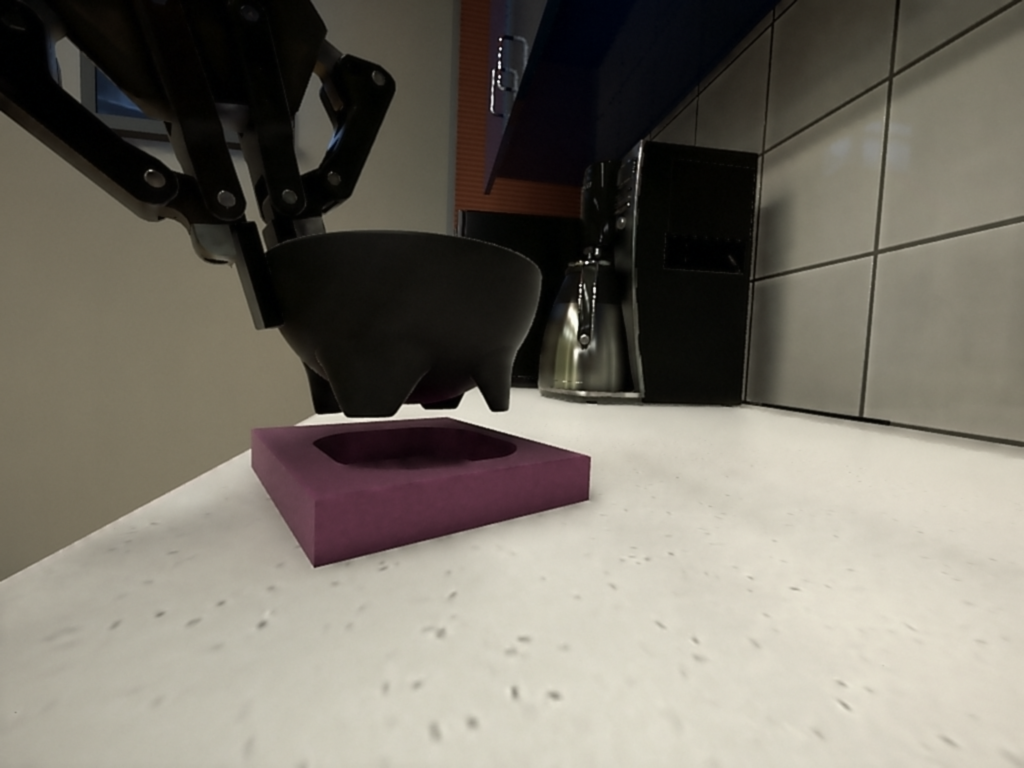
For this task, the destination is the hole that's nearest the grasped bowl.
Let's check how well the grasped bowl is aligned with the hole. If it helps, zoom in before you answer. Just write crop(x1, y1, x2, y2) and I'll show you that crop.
crop(150, 100, 600, 550)
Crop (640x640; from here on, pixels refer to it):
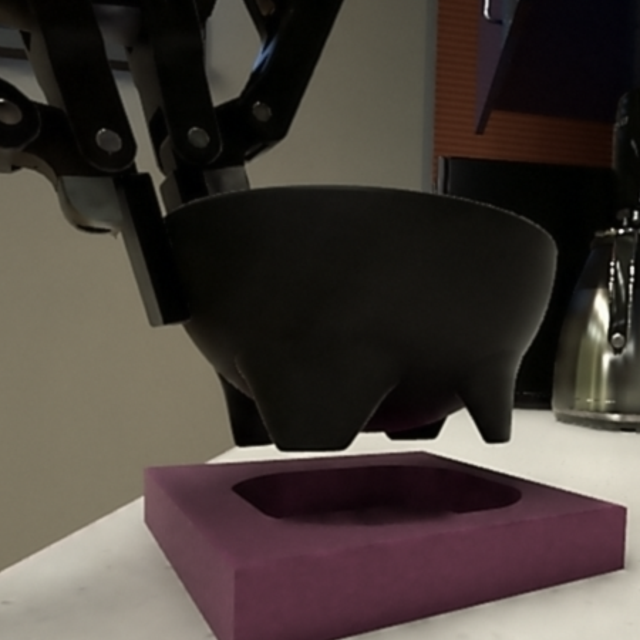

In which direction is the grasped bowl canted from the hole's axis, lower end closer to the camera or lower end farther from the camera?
Closer

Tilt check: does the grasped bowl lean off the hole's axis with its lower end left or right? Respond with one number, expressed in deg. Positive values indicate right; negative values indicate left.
2

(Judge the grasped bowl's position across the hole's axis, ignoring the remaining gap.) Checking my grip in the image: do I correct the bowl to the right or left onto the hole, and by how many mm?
Right, 2.7 mm

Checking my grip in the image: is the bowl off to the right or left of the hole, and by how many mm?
Left, 2.7 mm

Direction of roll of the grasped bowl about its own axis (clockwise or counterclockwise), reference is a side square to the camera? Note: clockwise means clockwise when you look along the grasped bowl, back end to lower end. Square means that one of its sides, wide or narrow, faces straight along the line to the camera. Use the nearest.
Counterclockwise

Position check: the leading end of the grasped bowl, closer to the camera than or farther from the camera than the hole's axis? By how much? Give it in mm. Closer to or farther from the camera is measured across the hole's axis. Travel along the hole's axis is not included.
Hard to tell from this view: probably between 9.0 mm closer and 1.0 mm farther. I'd look again from closer, or from another side.
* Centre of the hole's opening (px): (380, 488)
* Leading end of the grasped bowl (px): (372, 445)
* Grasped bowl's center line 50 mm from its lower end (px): (370, 291)
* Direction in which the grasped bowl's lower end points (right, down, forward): [0.02, 1.00, -0.02]
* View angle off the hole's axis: 78°
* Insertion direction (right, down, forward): [-0.04, 1.00, 0.07]
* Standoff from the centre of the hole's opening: 14.7 mm
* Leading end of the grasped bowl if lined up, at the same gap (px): (381, 444)
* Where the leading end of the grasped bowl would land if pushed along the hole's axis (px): (371, 489)
